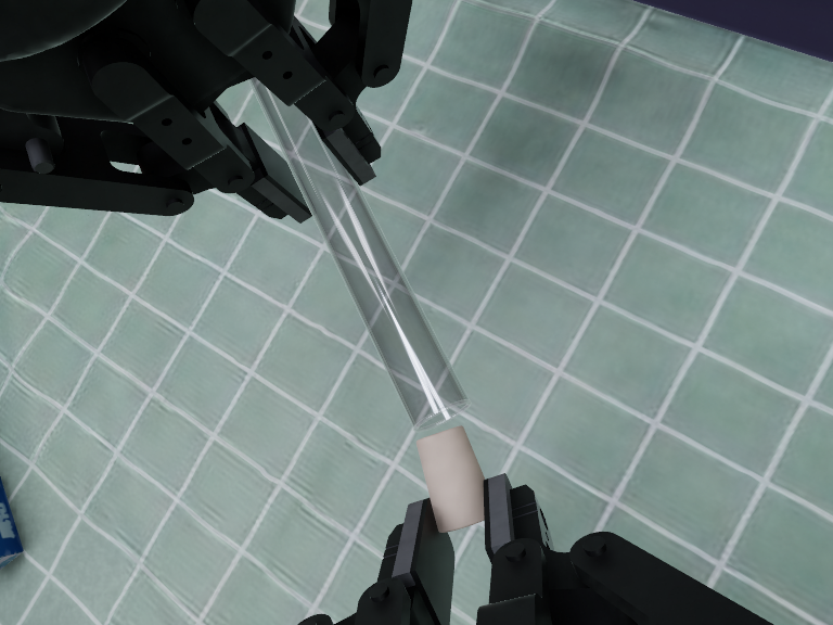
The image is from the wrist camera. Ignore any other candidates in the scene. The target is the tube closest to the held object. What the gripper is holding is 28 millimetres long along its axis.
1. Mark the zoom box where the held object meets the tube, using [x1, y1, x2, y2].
[360, 370, 530, 540]
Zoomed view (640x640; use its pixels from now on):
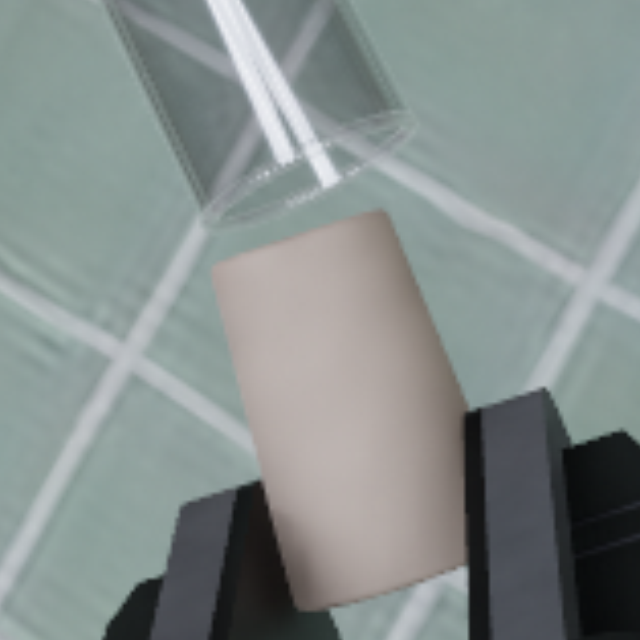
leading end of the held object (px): [297, 236]
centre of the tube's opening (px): [313, 180]
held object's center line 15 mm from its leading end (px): [356, 415]
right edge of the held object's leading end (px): [386, 206]
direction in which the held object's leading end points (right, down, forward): [-0.31, -0.93, 0.21]
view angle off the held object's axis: 88°
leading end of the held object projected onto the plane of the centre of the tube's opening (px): [280, 201]
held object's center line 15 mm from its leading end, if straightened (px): [379, 405]

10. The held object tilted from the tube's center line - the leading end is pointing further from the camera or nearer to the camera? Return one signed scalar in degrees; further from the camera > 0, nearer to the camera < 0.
-7

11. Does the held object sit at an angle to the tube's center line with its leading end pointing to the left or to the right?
right

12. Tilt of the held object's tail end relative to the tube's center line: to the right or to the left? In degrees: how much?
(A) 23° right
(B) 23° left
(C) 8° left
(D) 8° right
C

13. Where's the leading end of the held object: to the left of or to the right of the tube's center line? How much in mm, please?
left, 3.2 mm
